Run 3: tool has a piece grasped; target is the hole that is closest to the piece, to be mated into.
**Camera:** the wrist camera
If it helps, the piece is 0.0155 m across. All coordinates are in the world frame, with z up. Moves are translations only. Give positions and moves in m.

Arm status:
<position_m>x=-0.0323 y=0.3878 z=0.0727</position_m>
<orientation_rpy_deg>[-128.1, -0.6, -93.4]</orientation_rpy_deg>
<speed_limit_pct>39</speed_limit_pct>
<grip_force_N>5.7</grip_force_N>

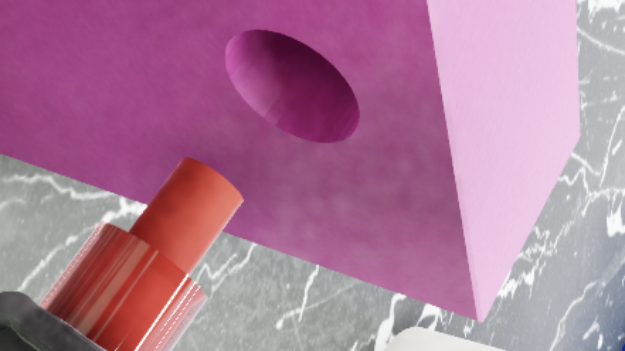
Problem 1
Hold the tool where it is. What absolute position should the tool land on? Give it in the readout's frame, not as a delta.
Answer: x=-0.0323 y=0.3878 z=0.0727
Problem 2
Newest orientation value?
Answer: [-128.1, -0.6, -93.4]
